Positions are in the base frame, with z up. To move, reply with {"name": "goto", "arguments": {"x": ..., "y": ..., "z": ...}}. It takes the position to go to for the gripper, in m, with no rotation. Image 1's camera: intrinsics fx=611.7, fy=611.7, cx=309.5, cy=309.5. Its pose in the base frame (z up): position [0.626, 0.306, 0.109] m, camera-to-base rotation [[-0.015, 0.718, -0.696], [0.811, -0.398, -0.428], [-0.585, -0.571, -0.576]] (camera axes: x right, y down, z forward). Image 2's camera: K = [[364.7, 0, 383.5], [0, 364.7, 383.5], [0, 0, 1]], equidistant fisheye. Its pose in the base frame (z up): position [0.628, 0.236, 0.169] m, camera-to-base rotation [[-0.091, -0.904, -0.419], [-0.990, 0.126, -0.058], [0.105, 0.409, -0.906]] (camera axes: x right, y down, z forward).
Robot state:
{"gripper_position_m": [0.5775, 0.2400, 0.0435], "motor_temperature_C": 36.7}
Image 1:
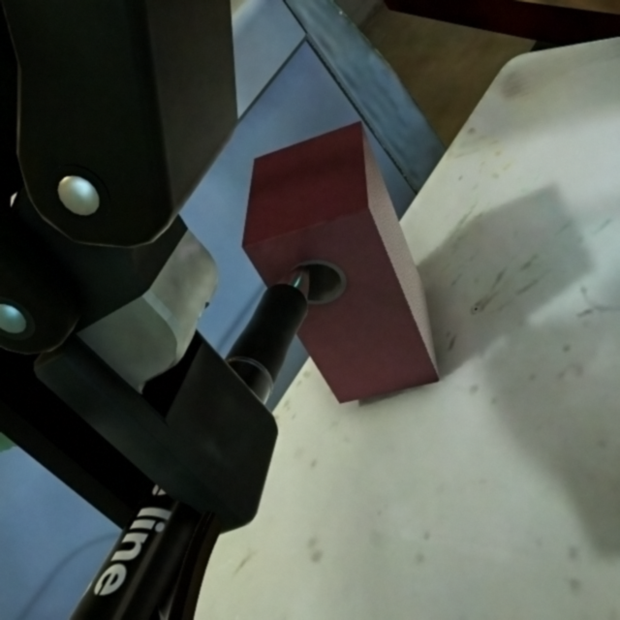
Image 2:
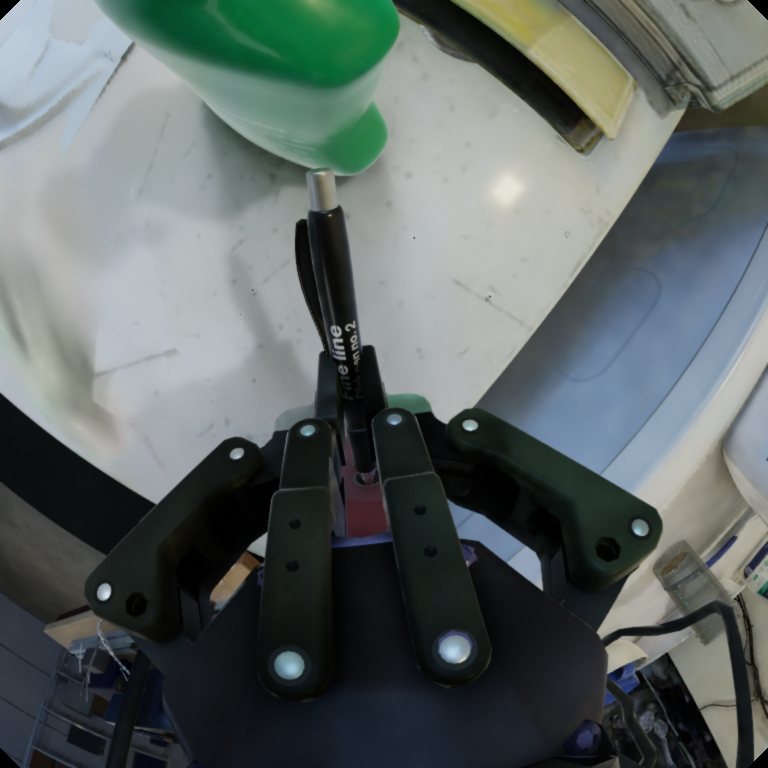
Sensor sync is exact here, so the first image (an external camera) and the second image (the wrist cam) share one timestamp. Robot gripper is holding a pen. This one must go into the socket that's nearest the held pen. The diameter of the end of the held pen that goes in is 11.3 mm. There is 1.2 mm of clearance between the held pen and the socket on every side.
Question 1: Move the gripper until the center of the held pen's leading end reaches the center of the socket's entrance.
{"name": "goto", "arguments": {"x": 0.5770, "y": 0.2399, "z": 0.0374}}
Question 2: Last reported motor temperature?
36.7 C
